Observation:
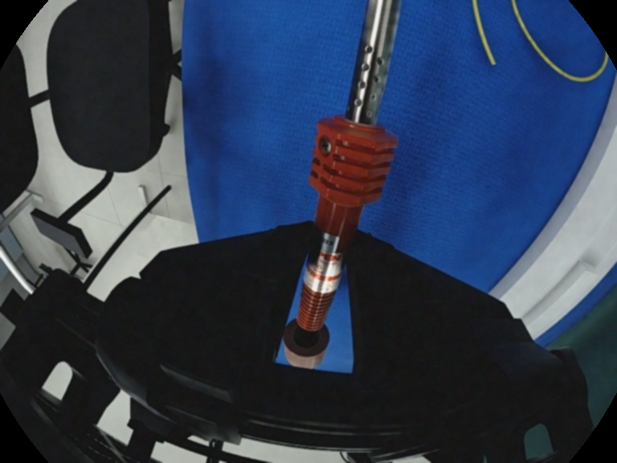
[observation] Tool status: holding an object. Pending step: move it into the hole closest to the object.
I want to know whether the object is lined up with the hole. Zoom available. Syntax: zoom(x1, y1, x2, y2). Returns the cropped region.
zoom(230, 230, 360, 360)
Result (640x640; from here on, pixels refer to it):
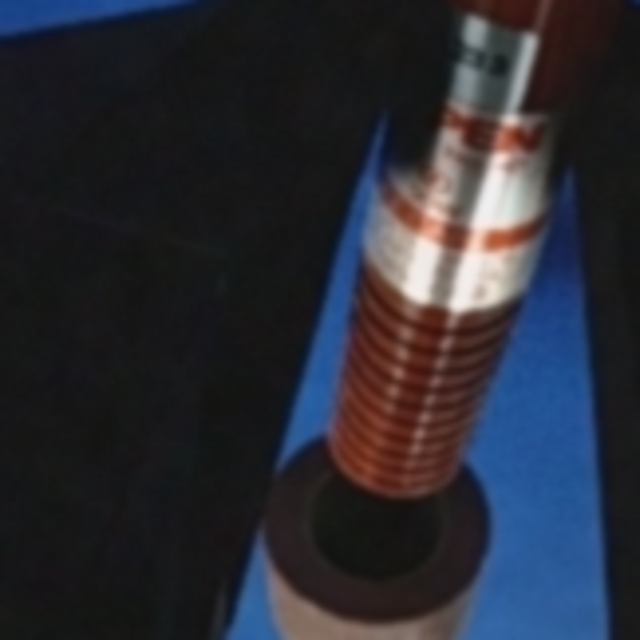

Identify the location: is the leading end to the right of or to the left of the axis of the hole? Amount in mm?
1.9 mm right

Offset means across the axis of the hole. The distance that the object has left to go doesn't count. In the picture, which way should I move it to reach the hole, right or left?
left

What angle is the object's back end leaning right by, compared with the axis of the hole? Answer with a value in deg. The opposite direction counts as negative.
5.4

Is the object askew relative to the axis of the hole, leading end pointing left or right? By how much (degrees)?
5.4 degrees left

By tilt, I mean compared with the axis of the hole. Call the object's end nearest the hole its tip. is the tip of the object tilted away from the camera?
no

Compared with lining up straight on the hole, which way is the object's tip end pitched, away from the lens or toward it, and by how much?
Toward the lens, 2.2°

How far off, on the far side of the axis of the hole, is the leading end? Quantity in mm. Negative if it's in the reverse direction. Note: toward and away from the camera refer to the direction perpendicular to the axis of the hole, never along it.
-0.1

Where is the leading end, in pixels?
[397, 440]

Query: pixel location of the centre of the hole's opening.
[376, 519]

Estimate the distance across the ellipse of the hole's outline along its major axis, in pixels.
133

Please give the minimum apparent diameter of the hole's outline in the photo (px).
117

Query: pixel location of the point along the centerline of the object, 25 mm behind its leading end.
[429, 322]

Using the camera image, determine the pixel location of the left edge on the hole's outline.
[310, 513]

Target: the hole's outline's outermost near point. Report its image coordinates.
[371, 579]

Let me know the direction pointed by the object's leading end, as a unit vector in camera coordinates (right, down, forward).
[-0.13, 0.77, 0.62]

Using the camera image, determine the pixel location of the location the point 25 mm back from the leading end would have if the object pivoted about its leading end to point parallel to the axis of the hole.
[407, 328]

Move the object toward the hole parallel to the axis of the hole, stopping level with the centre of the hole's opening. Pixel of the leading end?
[390, 520]
